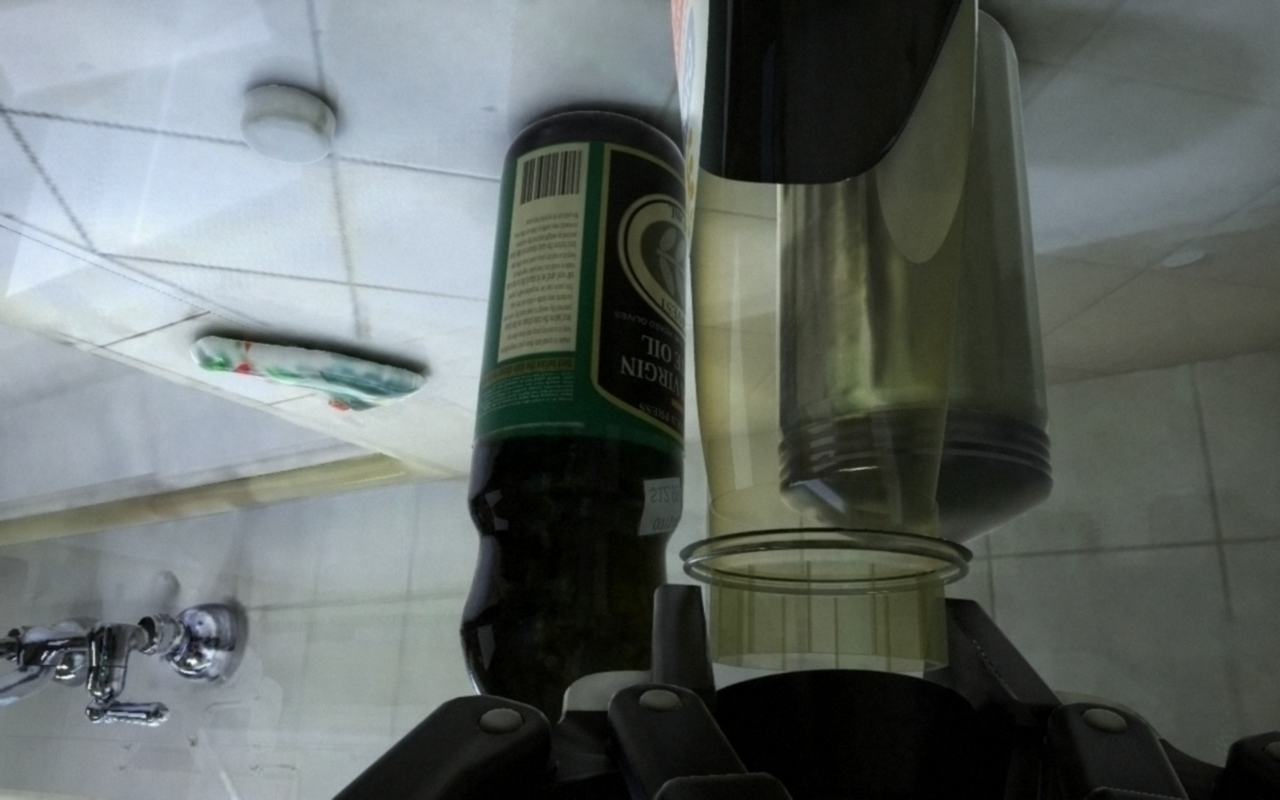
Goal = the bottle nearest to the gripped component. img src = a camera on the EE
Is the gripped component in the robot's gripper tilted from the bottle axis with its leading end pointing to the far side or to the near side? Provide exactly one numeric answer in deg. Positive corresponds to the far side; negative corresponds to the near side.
17
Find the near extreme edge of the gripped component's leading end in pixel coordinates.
(824, 667)
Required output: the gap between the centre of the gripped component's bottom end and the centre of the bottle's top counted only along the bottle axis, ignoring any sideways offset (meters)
0.0079 m
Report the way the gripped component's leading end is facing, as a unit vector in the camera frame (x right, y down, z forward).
[0.03, -0.81, 0.59]
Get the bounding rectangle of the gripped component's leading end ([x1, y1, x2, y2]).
[688, 667, 974, 762]
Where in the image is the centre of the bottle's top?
(824, 664)
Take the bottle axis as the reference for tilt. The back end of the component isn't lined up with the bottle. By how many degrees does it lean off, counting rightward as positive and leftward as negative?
+3°
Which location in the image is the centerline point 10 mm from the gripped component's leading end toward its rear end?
(833, 791)
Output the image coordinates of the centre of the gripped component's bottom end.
(828, 720)
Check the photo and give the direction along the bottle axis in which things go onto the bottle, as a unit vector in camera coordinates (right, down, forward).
[0.04, -0.94, 0.33]
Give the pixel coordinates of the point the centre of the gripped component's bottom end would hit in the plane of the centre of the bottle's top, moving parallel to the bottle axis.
(826, 664)
